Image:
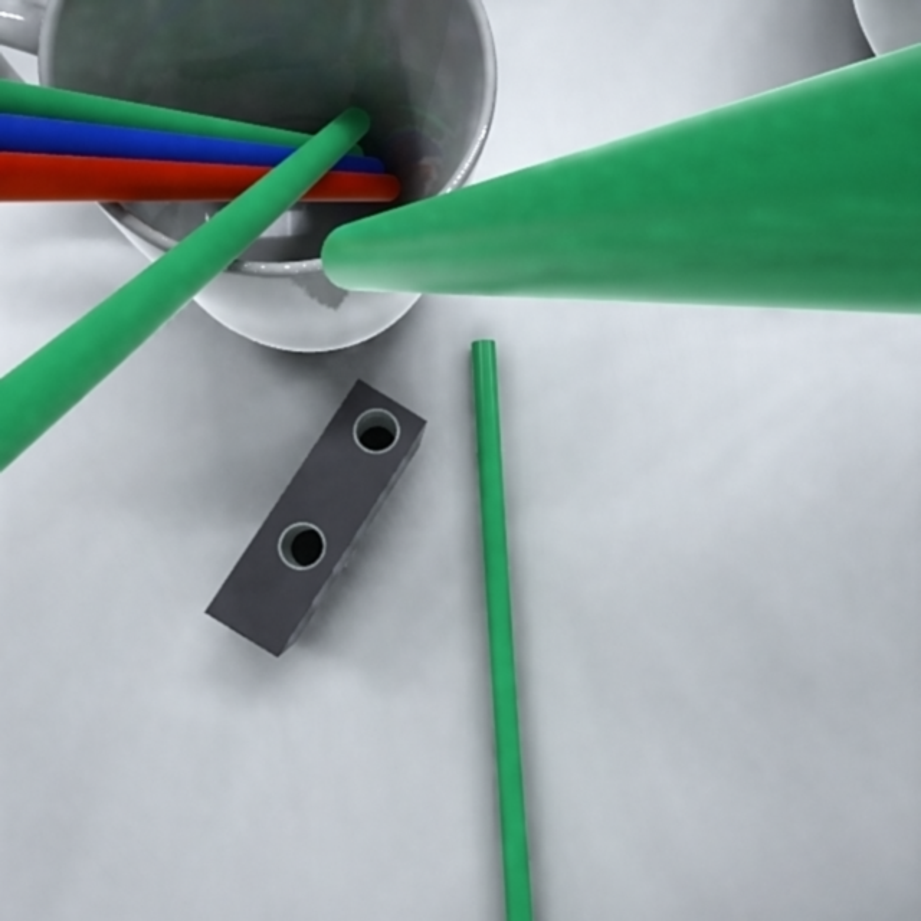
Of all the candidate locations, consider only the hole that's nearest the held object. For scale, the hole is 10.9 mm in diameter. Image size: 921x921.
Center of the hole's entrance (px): (376, 430)
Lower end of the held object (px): (353, 257)
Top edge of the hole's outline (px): (376, 410)
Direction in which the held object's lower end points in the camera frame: [-0.36, -0.21, 0.91]
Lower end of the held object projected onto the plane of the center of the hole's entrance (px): (368, 427)
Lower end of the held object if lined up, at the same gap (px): (370, 264)

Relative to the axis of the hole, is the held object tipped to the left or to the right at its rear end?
Right

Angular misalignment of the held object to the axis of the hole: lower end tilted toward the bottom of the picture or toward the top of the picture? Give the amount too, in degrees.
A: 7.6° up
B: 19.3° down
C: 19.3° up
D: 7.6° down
C

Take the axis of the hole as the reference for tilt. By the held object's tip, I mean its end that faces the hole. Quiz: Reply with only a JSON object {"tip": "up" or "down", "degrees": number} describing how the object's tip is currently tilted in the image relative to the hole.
{"tip": "up", "degrees": 19.3}
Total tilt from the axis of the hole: 25.4°
